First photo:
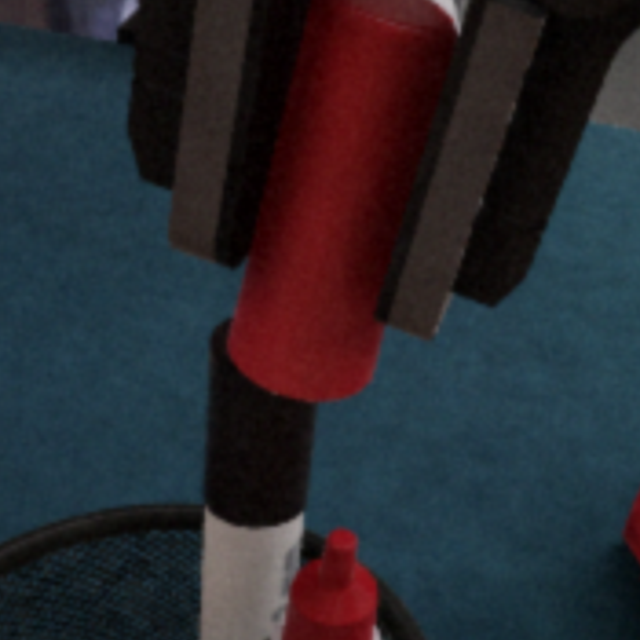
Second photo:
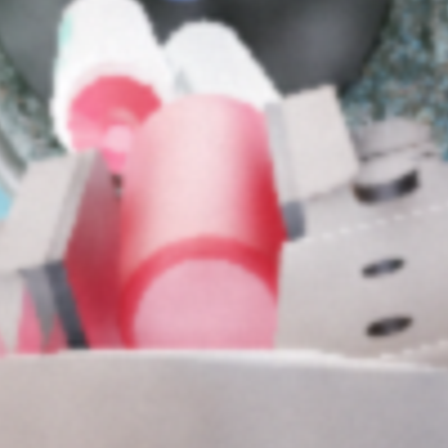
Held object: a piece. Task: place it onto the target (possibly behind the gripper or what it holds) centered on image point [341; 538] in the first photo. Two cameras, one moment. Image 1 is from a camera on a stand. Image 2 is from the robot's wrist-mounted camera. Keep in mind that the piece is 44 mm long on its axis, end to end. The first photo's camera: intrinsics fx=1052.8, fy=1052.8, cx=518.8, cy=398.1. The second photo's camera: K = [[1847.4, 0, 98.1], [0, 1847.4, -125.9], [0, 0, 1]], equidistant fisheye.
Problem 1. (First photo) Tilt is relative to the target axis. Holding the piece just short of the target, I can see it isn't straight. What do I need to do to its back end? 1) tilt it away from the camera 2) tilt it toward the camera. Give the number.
2
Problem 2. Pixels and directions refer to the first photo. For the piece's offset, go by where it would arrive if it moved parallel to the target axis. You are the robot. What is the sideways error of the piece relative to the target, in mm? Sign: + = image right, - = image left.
-7 mm
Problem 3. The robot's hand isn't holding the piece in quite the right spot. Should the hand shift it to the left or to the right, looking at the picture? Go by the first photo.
It should shift it to the right.
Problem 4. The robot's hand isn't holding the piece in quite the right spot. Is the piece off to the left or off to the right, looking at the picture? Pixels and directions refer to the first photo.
It's off to the left.
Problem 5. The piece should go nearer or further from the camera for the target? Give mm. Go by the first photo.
Nearer, 4 mm.
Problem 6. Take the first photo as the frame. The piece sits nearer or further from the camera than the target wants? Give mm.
Further, 4 mm.
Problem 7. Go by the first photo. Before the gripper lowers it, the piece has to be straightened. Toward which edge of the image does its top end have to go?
Left
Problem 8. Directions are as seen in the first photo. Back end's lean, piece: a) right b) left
a
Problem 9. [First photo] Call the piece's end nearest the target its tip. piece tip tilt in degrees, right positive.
-8.6
